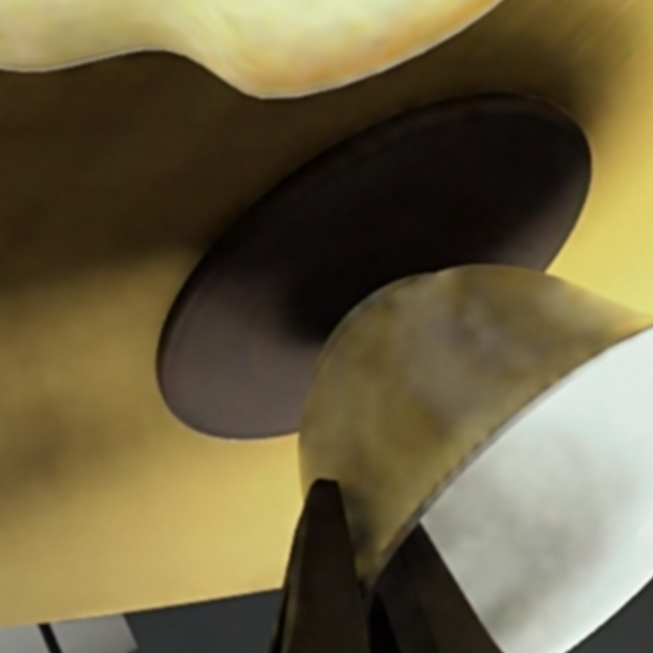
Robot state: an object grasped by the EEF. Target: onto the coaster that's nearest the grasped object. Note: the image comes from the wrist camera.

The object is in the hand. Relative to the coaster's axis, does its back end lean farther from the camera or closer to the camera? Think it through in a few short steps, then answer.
If it were straight, the object would be seen about 67° from end-on
It's seen about 52° from end-on
Its back end leans 67 - 52 = 15° closer to the camera, so its leading end points farther from the camera
Final answer: Closer
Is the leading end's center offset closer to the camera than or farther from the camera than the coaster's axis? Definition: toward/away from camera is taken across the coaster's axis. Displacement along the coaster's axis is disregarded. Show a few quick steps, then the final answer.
Leading end at [395, 354], coaster at [393, 296]
Gap along the axis ≈ 13.0 mm
Pushed straight on, it lands at [361, 302]
Its miss has a component of 12.2 px closer to the camera
Scale that way ≈ 2.24 px/mm
Offset = 12.2 / 2.24 = 5.4 mm
Final answer: Closer
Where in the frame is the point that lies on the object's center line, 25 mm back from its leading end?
[473, 439]
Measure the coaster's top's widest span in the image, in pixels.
498
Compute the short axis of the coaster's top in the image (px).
227
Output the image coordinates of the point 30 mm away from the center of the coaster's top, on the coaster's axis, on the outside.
[474, 416]
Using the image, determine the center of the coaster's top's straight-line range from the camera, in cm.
18.1 cm
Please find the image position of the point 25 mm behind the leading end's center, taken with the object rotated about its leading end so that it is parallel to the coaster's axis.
[466, 462]
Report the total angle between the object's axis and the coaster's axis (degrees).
17
